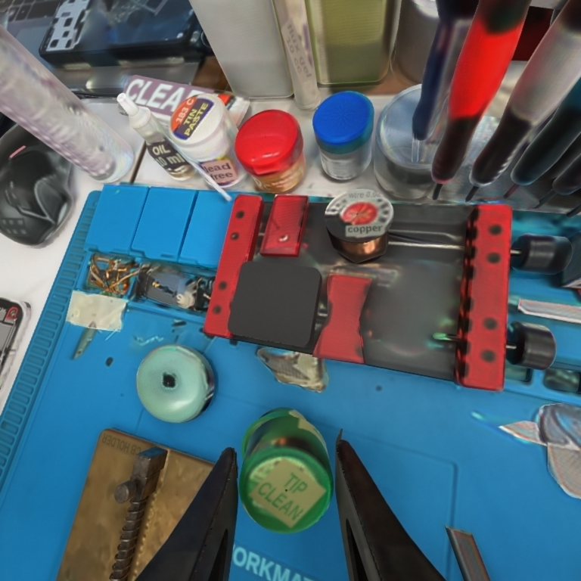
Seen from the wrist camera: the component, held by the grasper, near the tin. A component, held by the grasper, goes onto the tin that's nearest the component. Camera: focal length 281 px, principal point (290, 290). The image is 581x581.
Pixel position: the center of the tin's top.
(270, 450)
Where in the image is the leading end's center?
(286, 456)
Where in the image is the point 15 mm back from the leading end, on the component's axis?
(286, 485)
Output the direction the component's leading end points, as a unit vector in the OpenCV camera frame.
[-0.01, -0.01, 1.00]
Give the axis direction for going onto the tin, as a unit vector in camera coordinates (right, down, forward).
[0.24, 0.24, 0.94]
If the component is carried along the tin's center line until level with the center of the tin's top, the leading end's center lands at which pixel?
(295, 445)
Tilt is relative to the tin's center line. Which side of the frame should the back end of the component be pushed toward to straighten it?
Left
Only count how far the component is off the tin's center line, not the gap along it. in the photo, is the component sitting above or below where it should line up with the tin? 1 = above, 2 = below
1
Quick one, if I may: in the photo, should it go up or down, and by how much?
Down, 2 mm
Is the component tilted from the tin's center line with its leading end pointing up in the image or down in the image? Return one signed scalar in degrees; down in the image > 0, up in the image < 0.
-15
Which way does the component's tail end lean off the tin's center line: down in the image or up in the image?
down
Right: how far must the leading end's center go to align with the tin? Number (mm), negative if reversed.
-11
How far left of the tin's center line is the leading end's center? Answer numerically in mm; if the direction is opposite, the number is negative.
-11
